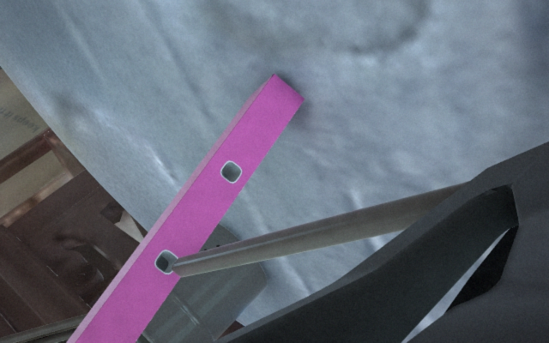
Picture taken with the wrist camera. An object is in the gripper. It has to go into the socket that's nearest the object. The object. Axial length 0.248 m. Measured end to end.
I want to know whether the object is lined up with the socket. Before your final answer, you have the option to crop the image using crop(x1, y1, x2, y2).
crop(140, 200, 250, 310)
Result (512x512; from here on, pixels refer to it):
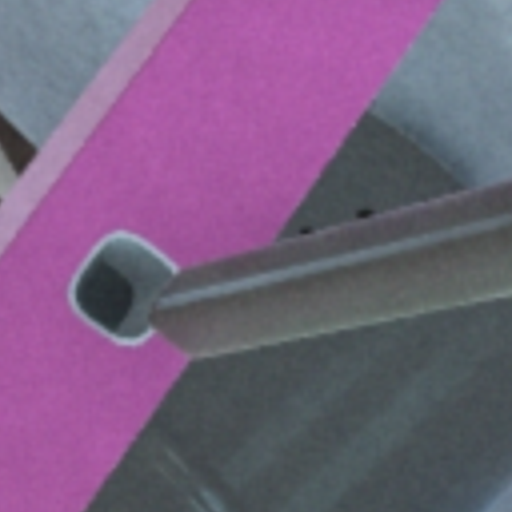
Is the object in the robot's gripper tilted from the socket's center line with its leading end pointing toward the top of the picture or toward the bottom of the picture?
down
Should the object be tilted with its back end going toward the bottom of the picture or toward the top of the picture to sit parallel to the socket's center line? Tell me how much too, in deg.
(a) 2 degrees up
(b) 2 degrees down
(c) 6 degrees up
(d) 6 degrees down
b
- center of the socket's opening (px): (125, 288)
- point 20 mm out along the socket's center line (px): (180, 271)
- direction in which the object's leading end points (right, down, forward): [-0.50, 0.22, 0.84]
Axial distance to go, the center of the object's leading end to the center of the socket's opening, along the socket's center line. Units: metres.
Hard to tell when looking along the axis: about 0.021 to 0.047 m. A side view would help.
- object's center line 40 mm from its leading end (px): (435, 255)
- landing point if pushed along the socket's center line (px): (95, 337)
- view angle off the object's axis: 22 degrees
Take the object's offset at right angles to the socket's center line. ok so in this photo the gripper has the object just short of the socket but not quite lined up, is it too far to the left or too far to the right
too far to the left
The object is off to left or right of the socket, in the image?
Left
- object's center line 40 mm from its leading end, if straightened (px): (343, 274)
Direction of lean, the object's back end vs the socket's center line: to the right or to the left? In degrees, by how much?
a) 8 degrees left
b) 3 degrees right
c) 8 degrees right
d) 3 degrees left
c
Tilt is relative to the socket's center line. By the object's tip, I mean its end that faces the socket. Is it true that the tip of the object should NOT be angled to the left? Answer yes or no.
yes
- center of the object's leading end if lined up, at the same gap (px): (222, 257)
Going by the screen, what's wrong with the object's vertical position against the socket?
It's low
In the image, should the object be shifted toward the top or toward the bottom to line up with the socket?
Toward the top
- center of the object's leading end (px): (188, 313)
